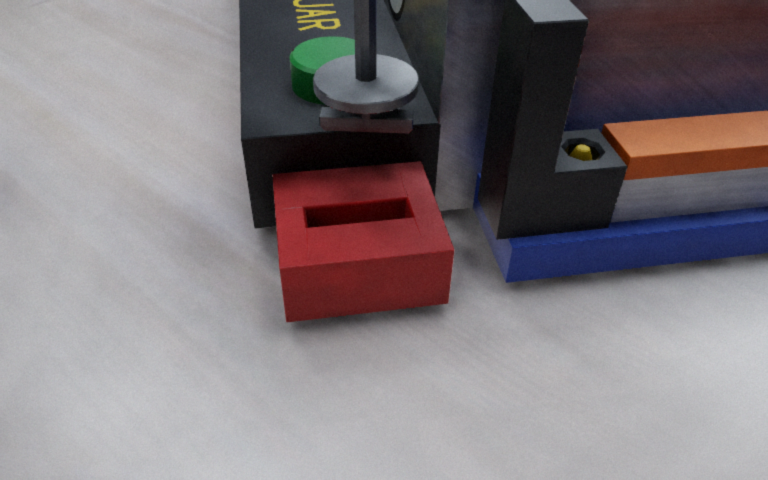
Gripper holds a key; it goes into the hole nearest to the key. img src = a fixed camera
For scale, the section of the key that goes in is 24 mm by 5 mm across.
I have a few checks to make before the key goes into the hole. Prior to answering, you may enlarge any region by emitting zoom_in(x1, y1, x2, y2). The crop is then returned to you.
zoom_in(180, 0, 520, 340)
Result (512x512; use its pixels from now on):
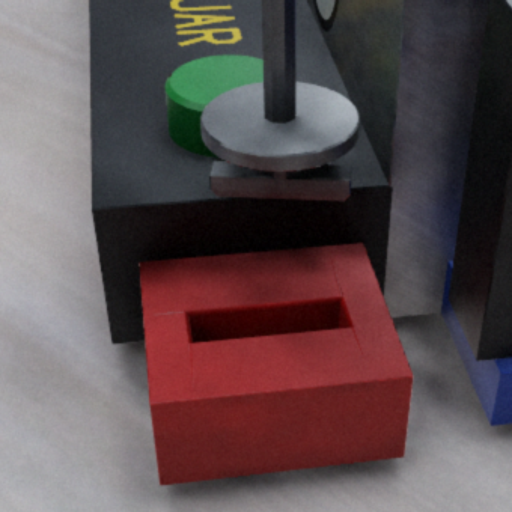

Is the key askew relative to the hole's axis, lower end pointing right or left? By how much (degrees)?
right, 1 degree

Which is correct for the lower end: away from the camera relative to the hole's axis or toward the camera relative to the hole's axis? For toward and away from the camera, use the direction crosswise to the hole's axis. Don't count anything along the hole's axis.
away

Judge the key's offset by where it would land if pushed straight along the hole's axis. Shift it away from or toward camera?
Toward

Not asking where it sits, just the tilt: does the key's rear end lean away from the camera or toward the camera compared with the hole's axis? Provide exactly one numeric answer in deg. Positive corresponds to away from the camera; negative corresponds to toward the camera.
0

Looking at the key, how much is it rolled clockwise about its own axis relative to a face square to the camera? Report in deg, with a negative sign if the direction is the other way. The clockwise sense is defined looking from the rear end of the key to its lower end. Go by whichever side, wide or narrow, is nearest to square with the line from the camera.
5

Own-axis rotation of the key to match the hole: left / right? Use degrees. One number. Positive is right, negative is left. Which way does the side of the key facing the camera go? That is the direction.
13

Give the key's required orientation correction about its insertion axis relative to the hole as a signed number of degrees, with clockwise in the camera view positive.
-13°
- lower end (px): (281, 195)
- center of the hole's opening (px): (268, 319)
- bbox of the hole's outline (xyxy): [187, 298, 350, 341]
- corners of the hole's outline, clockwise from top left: (187, 312), (341, 298), (350, 325), (190, 341)
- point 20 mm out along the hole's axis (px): (266, 219)
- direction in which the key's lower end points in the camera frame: [-0.01, 0.75, 0.66]
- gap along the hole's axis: 14.5 mm
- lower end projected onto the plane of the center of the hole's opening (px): (281, 263)
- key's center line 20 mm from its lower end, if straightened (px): (281, 86)
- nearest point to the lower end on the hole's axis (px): (267, 248)
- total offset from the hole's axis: 16.4 mm
